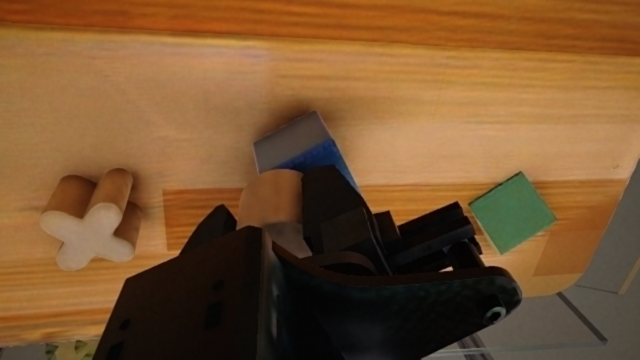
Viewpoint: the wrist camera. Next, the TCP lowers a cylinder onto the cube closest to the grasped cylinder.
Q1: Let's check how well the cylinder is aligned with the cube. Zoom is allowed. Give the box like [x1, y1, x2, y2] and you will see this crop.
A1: [100, 60, 380, 340]
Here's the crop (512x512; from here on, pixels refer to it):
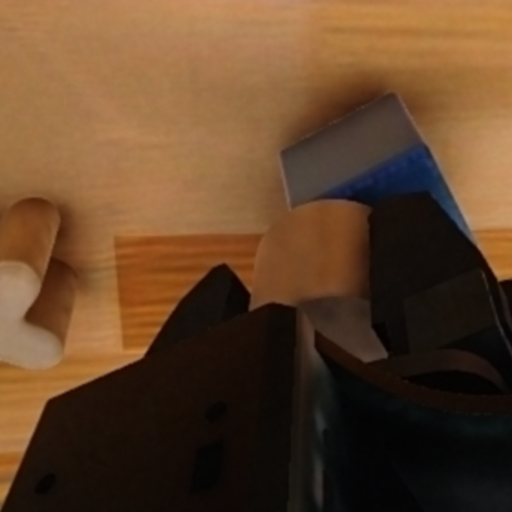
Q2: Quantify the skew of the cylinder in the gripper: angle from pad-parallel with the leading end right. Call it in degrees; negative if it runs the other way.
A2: 0
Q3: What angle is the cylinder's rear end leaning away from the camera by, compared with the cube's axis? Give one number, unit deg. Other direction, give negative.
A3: -2
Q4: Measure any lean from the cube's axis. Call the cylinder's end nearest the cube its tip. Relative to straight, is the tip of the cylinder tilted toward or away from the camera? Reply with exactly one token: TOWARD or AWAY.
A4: AWAY
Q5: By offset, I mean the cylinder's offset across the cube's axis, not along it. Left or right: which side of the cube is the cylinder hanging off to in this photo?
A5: left
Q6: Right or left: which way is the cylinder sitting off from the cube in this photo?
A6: left
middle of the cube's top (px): (392, 242)
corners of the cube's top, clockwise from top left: (287, 219), (426, 145), (488, 263), (361, 329)
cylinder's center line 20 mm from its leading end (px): (334, 330)
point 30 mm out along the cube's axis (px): (427, 338)
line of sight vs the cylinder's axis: 33 deg
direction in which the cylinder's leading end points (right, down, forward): [-0.08, -0.50, 0.86]
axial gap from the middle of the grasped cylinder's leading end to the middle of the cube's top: 2.4 mm
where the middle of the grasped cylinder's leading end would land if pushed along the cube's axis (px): (331, 258)
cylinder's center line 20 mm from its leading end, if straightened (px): (349, 329)
